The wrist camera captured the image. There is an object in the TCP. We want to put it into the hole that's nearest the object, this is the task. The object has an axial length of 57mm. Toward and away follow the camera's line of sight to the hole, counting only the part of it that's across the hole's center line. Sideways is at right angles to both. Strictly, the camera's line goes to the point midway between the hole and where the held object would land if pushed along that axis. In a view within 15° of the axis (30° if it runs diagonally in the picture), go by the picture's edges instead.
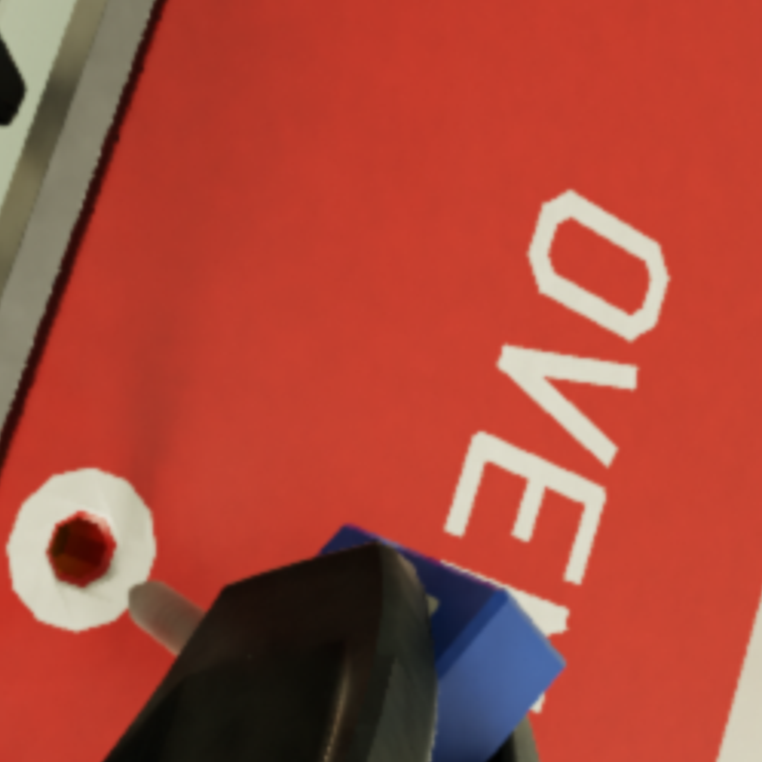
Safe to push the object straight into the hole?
Not yet. Tilt the object's rear end 6.7° toward the top of the picture, pivoting on its leading end. Move the object 3 mm toward the top of the picture and 7 mm to the near side. Then slide it straight in.

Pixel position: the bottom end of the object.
(135, 592)

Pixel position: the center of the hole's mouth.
(83, 549)

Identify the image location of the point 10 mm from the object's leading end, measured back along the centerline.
(168, 616)

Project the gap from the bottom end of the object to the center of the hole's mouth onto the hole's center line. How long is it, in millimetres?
3 mm

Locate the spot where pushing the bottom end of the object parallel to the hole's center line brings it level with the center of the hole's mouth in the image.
(123, 587)
